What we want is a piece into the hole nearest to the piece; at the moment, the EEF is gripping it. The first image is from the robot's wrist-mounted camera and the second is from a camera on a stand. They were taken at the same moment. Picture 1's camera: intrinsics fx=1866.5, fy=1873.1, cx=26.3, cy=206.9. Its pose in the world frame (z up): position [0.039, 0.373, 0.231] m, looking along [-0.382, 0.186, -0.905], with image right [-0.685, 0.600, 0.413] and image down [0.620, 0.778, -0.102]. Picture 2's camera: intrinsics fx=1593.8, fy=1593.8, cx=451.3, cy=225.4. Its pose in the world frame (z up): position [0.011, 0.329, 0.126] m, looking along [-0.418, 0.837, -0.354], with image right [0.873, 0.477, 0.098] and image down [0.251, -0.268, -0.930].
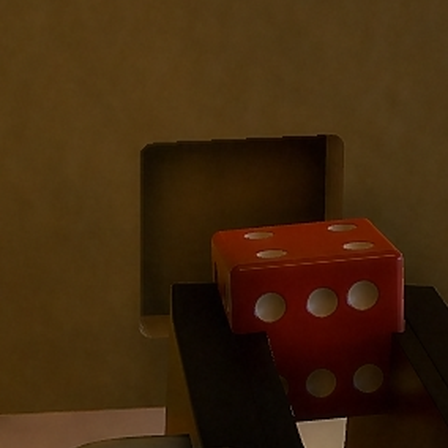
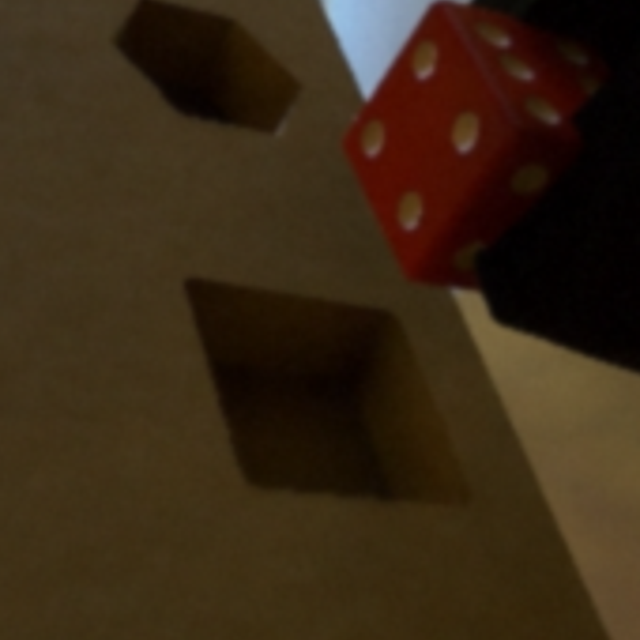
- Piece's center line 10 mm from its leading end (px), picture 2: (519,123)
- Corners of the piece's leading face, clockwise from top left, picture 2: (334,143), (487,170), (565,308), (405,290)
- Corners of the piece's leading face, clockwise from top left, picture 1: (206,230), (368,215), (375,365), (216,381)
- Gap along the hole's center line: 16 mm
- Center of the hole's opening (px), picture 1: (241,237)
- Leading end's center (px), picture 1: (291,299)
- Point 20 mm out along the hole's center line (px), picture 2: (459,202)
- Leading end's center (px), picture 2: (449,225)
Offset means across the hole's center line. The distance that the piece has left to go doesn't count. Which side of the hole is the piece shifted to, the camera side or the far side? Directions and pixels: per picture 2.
The far side, 3 mm.
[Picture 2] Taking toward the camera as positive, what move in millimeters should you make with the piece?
3 mm
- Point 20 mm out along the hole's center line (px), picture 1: (276,285)
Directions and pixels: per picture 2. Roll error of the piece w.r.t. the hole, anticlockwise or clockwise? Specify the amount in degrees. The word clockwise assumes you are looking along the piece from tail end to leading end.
Anticlockwise, 2.6°
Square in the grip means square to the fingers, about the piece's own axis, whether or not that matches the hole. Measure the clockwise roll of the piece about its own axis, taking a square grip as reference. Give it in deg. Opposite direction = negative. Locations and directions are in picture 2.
-5.5
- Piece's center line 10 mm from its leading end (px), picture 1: (313,326)
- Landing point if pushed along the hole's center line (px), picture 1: (261,258)
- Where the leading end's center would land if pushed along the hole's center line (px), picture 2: (346,373)
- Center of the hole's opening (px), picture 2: (328,390)
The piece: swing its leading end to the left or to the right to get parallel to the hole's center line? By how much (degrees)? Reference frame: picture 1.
Right, 0.3°
